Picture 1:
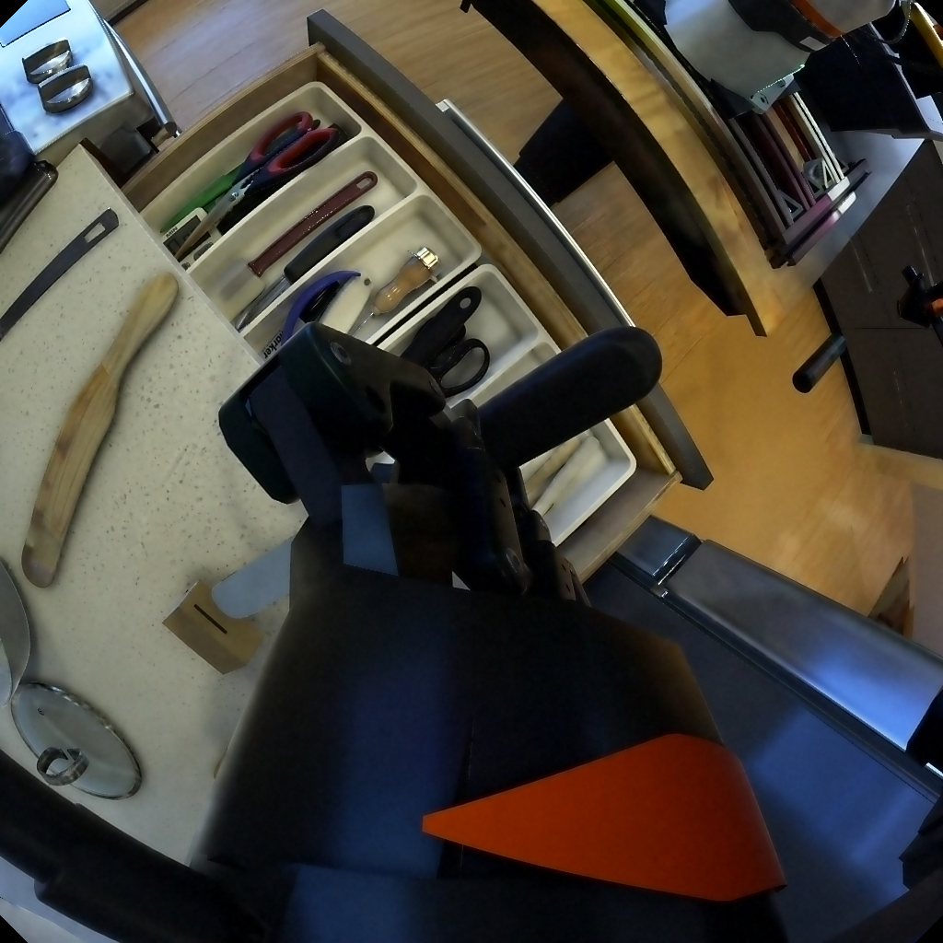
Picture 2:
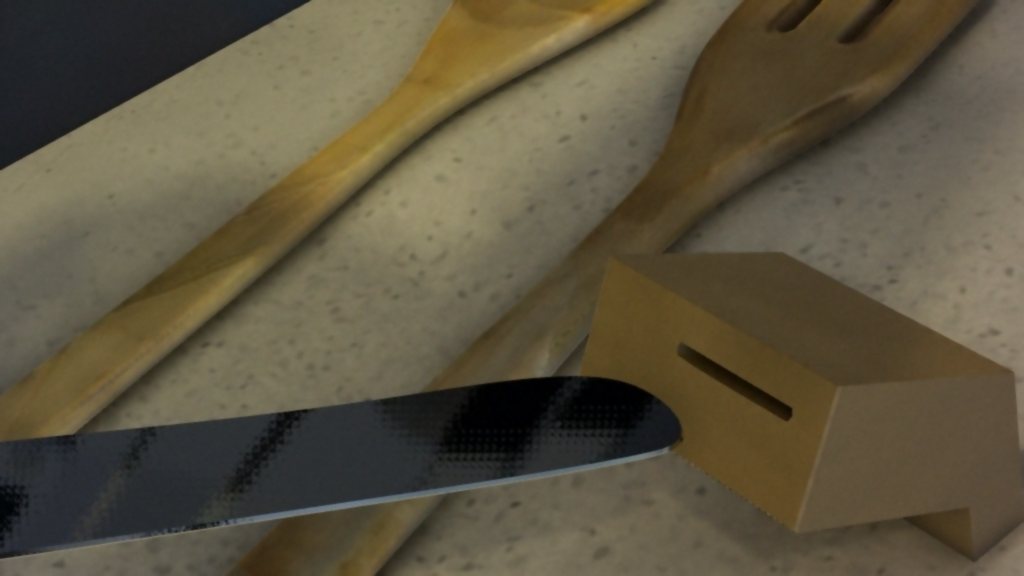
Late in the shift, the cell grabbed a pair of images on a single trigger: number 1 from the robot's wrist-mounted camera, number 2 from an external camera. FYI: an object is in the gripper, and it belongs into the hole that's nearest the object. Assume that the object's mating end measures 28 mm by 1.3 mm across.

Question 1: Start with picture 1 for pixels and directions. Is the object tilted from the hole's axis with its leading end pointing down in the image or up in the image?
Down

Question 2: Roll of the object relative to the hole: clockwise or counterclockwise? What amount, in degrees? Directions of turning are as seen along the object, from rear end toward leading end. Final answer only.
Clockwise, 4 degrees

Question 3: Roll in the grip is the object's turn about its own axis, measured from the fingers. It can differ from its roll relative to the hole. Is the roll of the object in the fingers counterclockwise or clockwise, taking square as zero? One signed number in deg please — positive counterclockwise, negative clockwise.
-5

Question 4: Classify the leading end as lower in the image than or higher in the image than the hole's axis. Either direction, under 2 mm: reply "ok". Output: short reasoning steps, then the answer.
Leading end at (219, 608), hole at (210, 619)
Gap along the axis ≈ 16.9 mm
Pushed straight in, it lands at (211, 615)
Its miss has a component of 4.2 px up in the image
Scale that way ≈ 1.35 px/mm
Offset = 4.2 / 1.35 = 3.1 mm
Answer: Higher
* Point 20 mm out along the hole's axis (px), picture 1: (220, 612)
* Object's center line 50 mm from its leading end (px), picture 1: (258, 583)
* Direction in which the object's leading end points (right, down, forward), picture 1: [-0.81, 0.48, 0.34]
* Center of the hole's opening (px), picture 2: (732, 381)
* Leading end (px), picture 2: (665, 405)
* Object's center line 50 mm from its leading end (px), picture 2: (416, 447)
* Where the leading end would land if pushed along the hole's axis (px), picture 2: (734, 399)

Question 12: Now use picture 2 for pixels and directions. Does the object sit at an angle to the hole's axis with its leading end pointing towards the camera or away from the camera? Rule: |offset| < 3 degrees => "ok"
Towards

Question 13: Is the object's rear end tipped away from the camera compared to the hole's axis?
Yes
